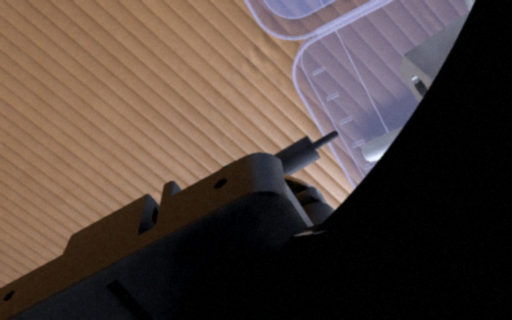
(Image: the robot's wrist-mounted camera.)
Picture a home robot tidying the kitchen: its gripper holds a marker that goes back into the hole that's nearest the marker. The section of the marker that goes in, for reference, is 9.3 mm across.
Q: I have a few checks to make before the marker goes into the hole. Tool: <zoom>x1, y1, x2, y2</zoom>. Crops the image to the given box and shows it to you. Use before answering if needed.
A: <zoom>230, 0, 490, 260</zoom>
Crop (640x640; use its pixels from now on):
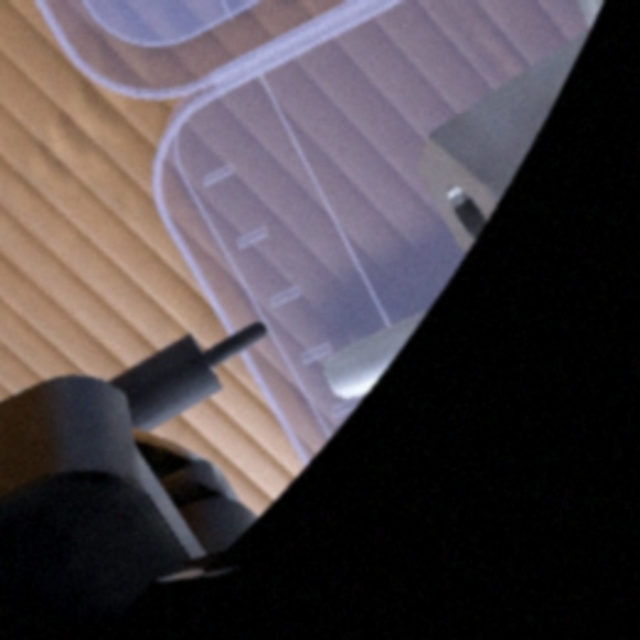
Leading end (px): [266, 326]
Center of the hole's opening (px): [471, 217]
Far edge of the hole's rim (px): [461, 223]
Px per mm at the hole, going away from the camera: 2.2
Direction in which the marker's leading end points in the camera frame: [0.85, -0.51, -0.12]
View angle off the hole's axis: 73 deg
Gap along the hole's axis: 31.8 mm
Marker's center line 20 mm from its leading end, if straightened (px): [146, 405]
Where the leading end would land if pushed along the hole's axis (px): [458, 199]
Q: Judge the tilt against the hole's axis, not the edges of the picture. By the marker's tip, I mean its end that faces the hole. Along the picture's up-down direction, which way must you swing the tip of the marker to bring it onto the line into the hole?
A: Upward
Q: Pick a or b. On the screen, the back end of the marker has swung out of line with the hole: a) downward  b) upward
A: b
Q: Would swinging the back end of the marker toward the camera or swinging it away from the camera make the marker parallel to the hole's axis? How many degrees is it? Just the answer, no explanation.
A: Toward, 5 deg
